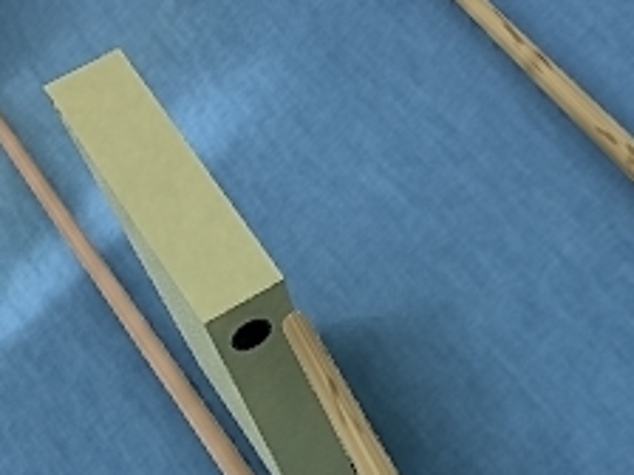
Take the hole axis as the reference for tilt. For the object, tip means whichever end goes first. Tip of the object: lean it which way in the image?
Left
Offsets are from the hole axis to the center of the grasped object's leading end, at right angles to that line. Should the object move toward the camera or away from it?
away
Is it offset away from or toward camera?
Toward
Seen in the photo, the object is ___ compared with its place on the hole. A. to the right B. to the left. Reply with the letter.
A
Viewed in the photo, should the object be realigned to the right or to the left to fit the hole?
Left
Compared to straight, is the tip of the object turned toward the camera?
No
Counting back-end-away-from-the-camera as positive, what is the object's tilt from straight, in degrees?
-8 degrees
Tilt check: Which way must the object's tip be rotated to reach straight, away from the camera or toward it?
The tip must be rotated 8° toward the camera.
